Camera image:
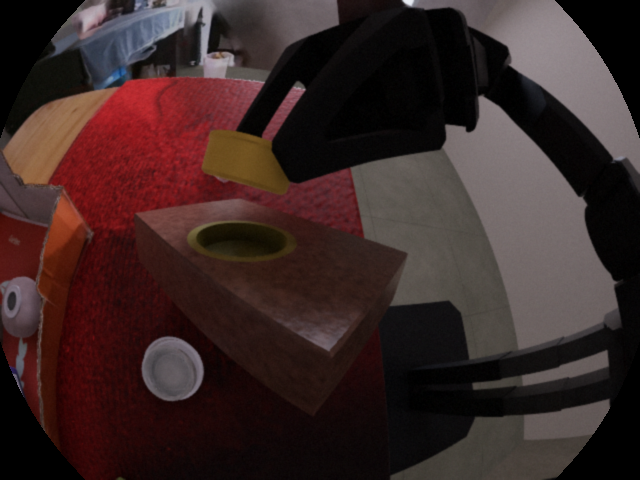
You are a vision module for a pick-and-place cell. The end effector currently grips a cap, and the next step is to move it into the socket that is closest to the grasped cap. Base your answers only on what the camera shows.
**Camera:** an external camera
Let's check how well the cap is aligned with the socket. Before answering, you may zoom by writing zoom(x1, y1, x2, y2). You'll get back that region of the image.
zoom(180, 130, 340, 290)
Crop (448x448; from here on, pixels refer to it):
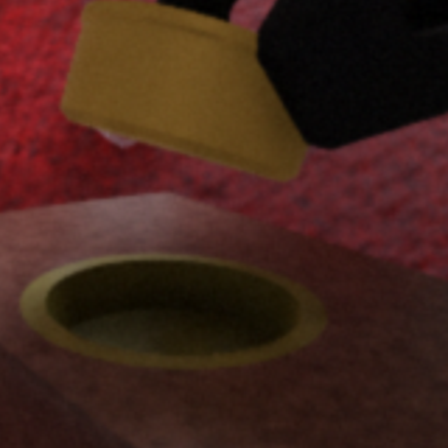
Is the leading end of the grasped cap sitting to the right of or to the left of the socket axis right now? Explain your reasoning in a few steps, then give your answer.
Leading end at (175, 150), socket at (174, 298)
Gap along the axis ≈ 18.1 mm
Pushed straight in, it lands at (165, 293)
Its miss has a component of 8.9 px to the left
Scale that way ≈ 7.86 px/mm
Offset = 8.9 / 7.86 = 1.1 mm
=> Left
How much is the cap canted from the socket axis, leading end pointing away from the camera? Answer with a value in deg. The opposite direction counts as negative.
-9
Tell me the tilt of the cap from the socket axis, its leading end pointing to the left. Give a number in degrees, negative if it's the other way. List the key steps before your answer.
Leading end at (175, 150)
10 mm back along its center line: (201, 70)
If it were straight, that would be at (185, 66)
The difference has a component of 17.0 px to the right
At about 8.38 px/mm, that's 17.0 / 8.38 = 2.0 mm
Its back end leans asin(2.0 / 10) = 12° that way, so its leading end points to the left
=> 12
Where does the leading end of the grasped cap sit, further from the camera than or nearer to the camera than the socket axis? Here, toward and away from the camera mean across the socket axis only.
Further
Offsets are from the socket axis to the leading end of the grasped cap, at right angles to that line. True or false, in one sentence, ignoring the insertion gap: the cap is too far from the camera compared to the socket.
True, it is too far from the camera.
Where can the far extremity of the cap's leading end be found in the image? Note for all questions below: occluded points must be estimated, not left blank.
(173, 151)
